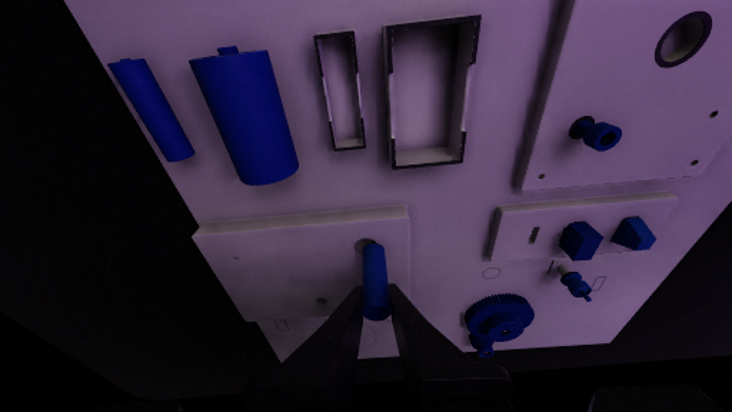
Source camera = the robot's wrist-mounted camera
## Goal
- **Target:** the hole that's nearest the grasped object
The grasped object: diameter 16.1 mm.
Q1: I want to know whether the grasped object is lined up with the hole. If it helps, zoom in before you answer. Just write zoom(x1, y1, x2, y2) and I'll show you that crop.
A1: zoom(310, 210, 460, 360)
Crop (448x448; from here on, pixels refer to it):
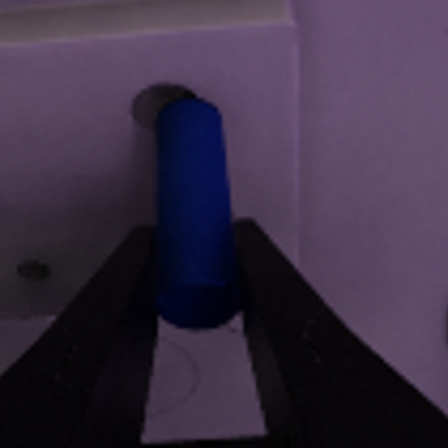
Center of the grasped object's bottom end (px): [188, 120]
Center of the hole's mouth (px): [165, 110]
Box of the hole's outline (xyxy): [131, 83, 200, 135]
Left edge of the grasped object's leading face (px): [155, 121]
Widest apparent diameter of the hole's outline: 69 px
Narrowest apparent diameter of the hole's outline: 51 px
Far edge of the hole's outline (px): [167, 135]
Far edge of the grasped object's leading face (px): [189, 144]
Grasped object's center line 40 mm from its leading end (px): [196, 265]
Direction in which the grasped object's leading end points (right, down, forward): [-0.02, -0.57, 0.82]
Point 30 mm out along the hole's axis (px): [167, 211]
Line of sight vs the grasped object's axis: 44.6°
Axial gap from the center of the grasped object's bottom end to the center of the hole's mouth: 1.7 mm
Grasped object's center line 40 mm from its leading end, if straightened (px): [196, 264]
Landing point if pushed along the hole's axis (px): [188, 115]
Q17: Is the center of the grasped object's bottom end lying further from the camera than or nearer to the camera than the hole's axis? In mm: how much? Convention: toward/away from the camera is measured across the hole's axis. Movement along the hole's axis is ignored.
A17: Further, 2.0 mm
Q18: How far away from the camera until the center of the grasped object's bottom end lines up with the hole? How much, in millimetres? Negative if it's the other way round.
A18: -2.0
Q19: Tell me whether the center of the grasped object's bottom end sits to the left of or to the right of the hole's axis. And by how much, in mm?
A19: Right, 5.4 mm
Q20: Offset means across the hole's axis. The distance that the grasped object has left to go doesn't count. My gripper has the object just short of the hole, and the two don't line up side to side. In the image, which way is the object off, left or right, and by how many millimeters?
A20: Right, 5.4 mm
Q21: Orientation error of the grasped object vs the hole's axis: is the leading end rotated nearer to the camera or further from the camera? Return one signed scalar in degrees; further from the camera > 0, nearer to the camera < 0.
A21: -0.2
